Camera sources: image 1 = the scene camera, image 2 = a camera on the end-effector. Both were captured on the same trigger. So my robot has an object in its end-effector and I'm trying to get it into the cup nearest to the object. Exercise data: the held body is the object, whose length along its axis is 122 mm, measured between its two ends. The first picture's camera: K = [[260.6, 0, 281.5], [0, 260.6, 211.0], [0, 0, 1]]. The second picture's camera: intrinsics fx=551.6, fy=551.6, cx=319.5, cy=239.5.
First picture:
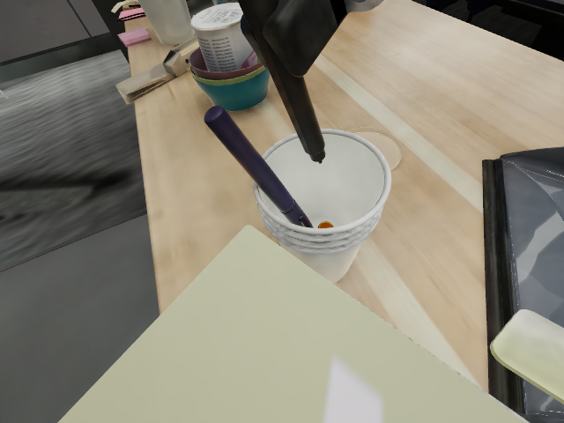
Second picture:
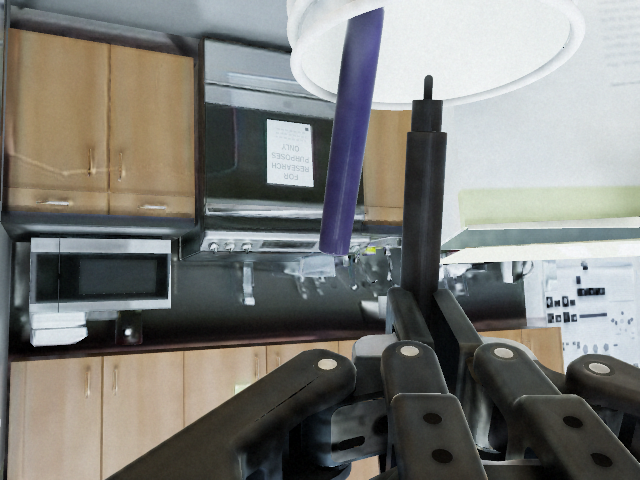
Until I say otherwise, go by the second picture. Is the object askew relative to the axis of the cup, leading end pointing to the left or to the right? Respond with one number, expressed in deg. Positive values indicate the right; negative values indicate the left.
7
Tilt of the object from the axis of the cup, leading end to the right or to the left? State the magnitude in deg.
7° right
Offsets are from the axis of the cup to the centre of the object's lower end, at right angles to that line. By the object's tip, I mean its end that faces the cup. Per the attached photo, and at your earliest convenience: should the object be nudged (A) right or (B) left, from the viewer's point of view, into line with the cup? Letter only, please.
A
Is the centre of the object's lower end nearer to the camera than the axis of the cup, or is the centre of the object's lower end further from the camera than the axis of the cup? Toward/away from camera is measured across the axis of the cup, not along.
Nearer
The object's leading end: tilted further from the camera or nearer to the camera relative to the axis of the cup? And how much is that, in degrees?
14° nearer
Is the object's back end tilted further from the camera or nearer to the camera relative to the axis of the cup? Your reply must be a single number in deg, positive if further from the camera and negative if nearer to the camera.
14
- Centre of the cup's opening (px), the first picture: [319, 173]
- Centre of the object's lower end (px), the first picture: [320, 162]
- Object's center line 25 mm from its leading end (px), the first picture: [309, 133]
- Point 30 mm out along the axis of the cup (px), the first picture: [319, 130]
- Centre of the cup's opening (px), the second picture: [431, 63]
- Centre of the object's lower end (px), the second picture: [428, 74]
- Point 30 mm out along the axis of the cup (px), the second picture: [438, 168]
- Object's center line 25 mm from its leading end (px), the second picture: [424, 166]
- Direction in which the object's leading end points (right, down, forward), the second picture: [0.02, -0.99, -0.17]
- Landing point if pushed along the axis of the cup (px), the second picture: [427, 58]
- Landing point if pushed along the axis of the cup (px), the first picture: [320, 168]
